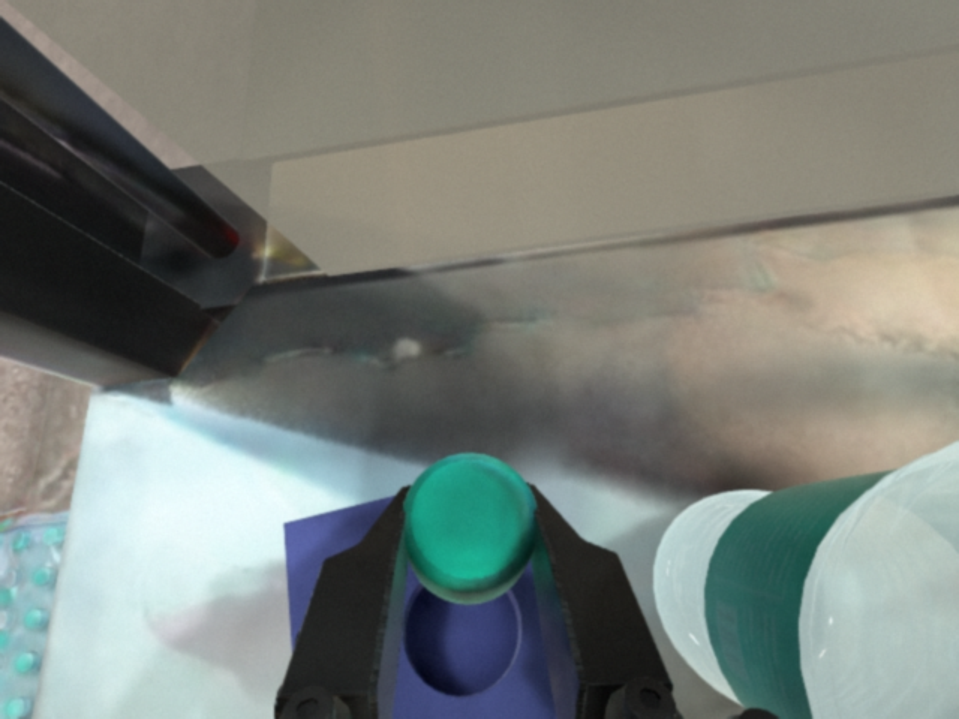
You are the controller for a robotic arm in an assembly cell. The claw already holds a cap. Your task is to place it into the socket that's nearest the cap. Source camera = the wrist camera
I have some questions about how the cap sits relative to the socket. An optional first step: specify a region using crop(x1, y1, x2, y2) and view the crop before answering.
crop(240, 279, 680, 719)
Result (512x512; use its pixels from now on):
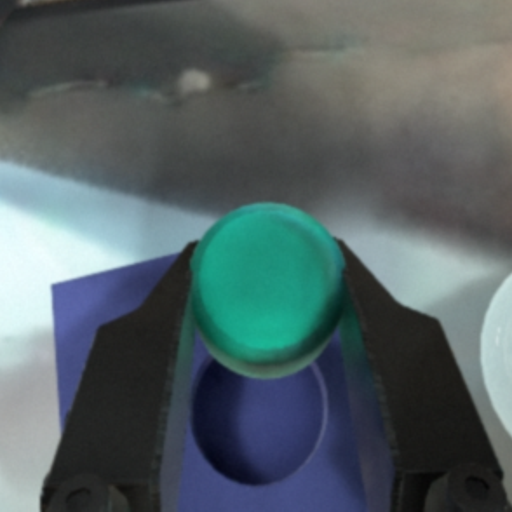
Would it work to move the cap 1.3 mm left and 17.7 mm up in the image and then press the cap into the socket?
No. That move goes the wrong way. Move the cap 1.3 mm left and 17.7 mm down in the image. Then guide it straight in.
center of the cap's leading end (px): (266, 299)
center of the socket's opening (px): (258, 403)
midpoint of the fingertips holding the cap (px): (265, 247)
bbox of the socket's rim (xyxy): [188, 330, 327, 485]
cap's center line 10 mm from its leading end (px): (267, 286)
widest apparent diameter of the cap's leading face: 150 px
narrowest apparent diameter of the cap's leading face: 145 px
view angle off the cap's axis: 13.7°
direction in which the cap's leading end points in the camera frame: [-0.04, 0.54, 0.84]
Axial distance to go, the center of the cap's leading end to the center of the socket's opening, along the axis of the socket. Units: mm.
Hard to tell when looking along the axis: about 10 to 26 mm. A look from the side would settle it.
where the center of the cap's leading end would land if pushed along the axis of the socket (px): (265, 321)
